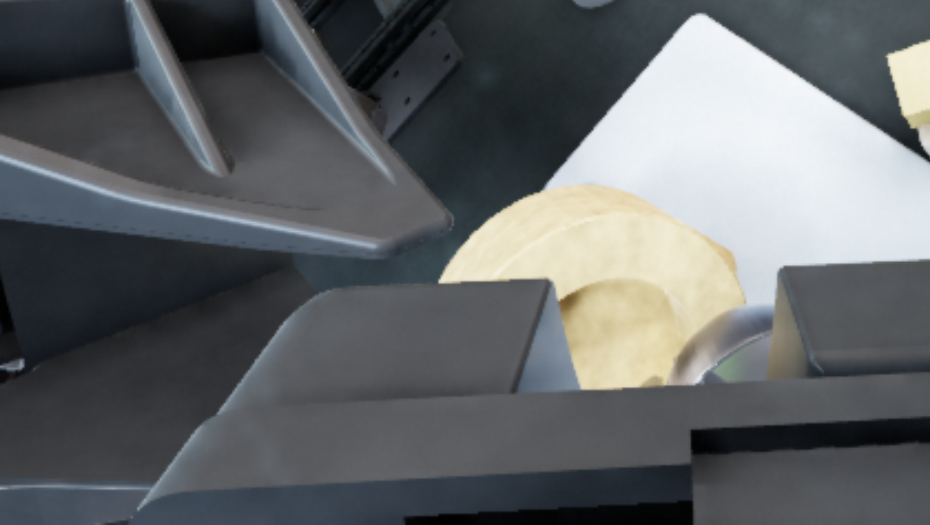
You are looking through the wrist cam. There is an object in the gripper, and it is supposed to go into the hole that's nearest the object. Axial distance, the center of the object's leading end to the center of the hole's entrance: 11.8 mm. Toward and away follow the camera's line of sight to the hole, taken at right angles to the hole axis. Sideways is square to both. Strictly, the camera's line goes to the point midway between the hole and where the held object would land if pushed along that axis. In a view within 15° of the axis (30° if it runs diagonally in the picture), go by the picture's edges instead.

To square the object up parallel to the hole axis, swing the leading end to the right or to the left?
left
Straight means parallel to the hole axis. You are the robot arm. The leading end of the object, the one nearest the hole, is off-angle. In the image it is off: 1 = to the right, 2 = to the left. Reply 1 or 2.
1
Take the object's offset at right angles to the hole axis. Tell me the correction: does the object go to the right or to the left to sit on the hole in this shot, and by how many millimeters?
To the left, 27.5 millimeters
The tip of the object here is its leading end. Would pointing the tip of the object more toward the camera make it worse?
Yes
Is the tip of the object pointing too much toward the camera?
Yes
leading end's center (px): (730,345)
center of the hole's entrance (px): (609,380)
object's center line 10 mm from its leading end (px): (745,373)
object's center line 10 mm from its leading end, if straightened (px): (750,363)
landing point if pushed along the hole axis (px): (709,326)
